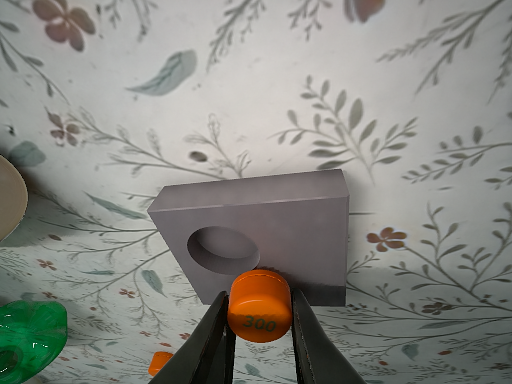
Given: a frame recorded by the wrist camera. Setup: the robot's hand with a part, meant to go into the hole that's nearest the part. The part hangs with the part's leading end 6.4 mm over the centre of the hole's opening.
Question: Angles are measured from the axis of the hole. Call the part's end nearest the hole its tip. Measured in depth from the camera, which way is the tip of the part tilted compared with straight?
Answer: Away from the camera
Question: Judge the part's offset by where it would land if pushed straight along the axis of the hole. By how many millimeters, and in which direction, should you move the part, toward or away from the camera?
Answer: 18 mm toward the camera
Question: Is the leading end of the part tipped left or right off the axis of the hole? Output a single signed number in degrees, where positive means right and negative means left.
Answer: -2.6
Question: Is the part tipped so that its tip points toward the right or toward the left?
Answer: Its tip points toward the left.
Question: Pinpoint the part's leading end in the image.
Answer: [260, 292]
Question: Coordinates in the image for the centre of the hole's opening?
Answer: [223, 252]
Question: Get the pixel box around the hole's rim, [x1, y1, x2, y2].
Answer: [187, 226, 259, 274]
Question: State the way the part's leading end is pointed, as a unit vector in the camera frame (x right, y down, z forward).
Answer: [0.03, -0.39, 0.92]
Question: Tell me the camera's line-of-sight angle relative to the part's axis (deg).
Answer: 46.0°
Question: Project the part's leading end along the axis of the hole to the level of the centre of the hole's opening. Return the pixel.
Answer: [261, 281]
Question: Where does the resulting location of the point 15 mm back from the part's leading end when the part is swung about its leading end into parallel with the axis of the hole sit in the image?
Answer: [256, 322]
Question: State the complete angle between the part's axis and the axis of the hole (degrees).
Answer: 14.4°
